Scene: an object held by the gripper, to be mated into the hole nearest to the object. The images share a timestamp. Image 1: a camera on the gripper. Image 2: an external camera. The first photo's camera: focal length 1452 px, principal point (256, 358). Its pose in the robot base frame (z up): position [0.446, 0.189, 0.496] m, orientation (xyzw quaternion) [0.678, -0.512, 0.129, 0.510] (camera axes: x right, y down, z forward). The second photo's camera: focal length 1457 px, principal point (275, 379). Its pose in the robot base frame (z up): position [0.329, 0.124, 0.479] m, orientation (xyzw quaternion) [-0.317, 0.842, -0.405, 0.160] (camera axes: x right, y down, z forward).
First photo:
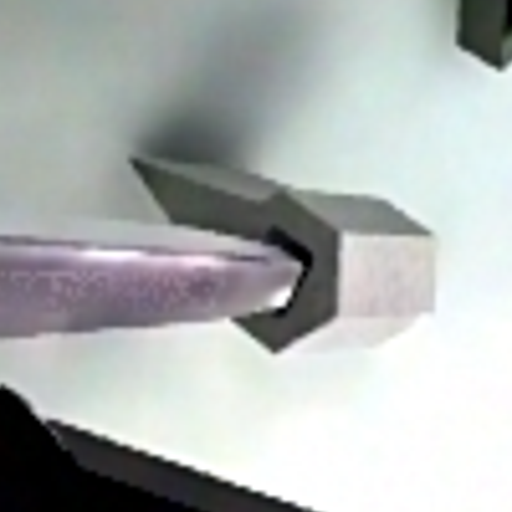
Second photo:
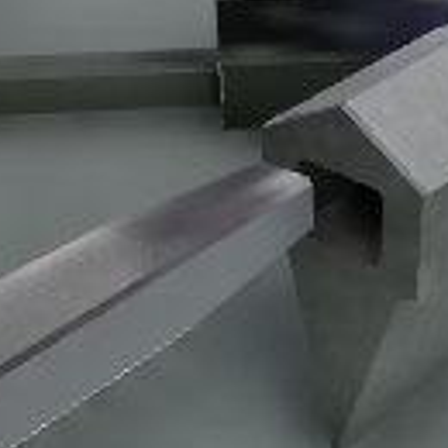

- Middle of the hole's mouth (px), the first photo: (276, 272)
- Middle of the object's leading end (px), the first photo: (279, 276)
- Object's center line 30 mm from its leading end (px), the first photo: (112, 275)
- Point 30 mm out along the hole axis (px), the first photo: (115, 271)
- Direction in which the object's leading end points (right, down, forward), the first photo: [0.56, -0.04, 0.83]
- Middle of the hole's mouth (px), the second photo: (338, 212)
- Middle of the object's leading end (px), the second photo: (286, 195)
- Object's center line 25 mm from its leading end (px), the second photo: (50, 334)
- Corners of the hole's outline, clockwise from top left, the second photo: (296, 154), (383, 192), (380, 270), (296, 230)
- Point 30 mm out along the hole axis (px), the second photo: (69, 382)
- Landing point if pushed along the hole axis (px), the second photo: (325, 171)
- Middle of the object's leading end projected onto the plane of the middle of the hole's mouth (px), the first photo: (302, 276)
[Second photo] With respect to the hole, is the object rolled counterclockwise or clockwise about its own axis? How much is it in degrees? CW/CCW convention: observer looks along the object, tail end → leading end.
Counterclockwise, 4 degrees
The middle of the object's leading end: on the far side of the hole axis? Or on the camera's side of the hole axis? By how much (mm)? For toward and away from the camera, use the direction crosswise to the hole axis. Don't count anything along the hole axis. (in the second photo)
Camera's side, 1.2 mm
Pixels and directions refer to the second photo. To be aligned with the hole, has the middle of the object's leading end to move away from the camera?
Yes
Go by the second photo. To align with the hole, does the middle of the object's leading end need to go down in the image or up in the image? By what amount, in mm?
Down, 3.4 mm
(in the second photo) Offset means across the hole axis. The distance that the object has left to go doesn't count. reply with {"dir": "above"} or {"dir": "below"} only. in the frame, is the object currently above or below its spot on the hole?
{"dir": "above"}
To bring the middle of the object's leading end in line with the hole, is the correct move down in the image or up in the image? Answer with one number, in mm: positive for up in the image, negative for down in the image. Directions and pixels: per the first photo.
0.5
